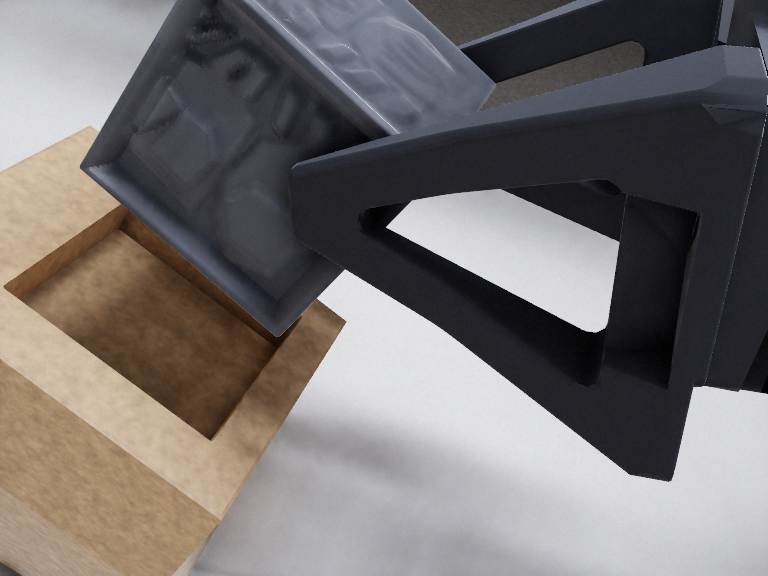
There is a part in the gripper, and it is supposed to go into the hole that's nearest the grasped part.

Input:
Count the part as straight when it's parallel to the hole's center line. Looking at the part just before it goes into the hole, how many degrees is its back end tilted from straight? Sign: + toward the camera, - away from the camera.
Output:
+3.8°

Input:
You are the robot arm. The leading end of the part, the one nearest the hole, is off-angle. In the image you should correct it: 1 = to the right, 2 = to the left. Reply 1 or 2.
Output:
1

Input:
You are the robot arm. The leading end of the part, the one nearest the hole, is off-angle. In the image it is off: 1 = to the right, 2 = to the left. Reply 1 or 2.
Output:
2

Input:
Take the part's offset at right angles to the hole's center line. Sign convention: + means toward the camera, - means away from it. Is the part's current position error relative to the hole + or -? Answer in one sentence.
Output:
The error is -.

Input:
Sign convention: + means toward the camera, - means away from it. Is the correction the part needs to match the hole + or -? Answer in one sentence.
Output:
The correction is +.
